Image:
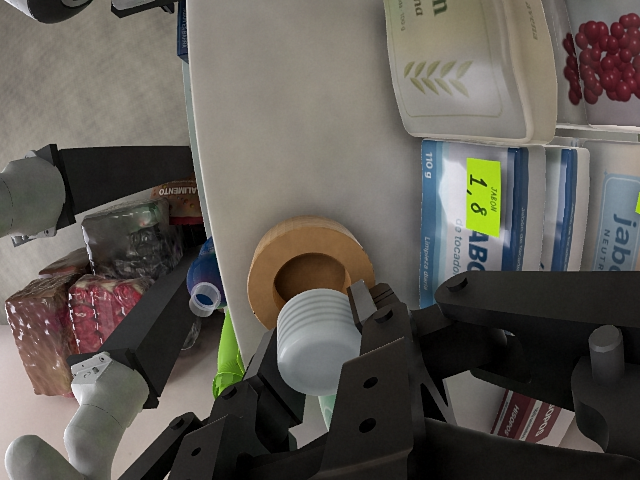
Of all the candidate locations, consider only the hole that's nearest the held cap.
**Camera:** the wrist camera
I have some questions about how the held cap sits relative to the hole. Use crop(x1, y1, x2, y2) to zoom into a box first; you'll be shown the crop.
crop(210, 190, 400, 380)
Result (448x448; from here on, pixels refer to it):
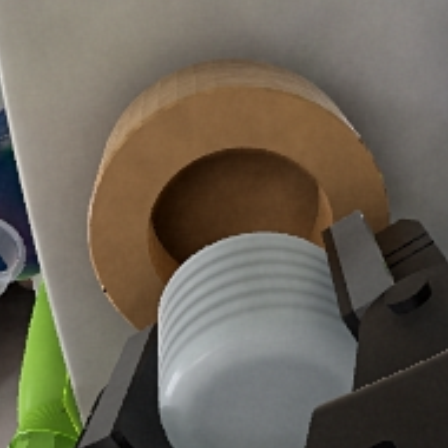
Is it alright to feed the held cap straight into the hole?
No. Swing the held cap's rear end 5° toward the camera, pivoting on its leading end. Move the held cap 7 mm toward the camera. Then slide it straight in.
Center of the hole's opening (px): [241, 237]
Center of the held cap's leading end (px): [257, 318]
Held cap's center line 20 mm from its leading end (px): [273, 406]
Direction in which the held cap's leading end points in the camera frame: [-0.10, -0.36, 0.93]
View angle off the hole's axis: 25°
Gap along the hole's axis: 15 mm
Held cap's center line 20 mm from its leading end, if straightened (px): [273, 396]
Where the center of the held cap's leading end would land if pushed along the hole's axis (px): [248, 273]
